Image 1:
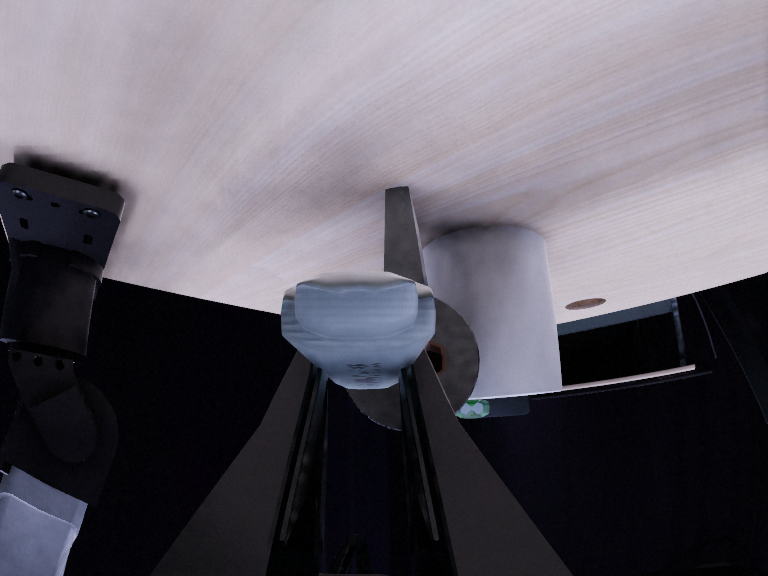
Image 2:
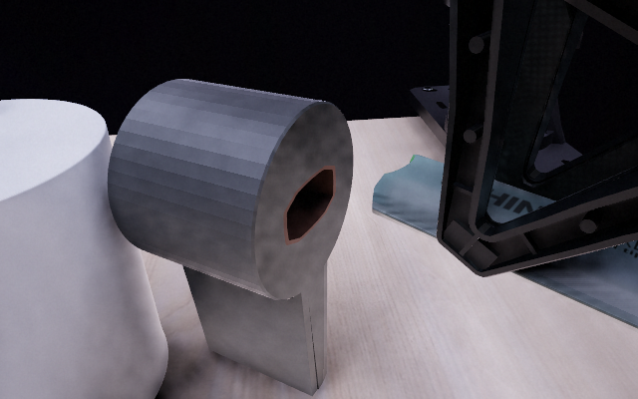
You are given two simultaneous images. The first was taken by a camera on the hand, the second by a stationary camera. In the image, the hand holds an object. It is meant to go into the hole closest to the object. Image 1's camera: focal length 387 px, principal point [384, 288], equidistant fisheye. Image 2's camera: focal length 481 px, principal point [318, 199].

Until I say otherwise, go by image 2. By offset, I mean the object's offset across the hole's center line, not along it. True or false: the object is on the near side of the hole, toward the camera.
False
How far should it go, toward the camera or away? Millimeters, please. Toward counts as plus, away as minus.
+7.6 mm
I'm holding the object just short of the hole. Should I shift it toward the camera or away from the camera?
I should shift it toward the camera.
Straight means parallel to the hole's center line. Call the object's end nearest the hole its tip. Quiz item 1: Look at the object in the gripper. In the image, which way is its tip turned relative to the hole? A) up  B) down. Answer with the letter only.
A
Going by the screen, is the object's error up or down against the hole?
The error is up on the screen.
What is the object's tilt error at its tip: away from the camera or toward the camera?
The tip is off by 9° away from the camera.
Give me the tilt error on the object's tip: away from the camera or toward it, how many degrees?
Away from the camera, 9°
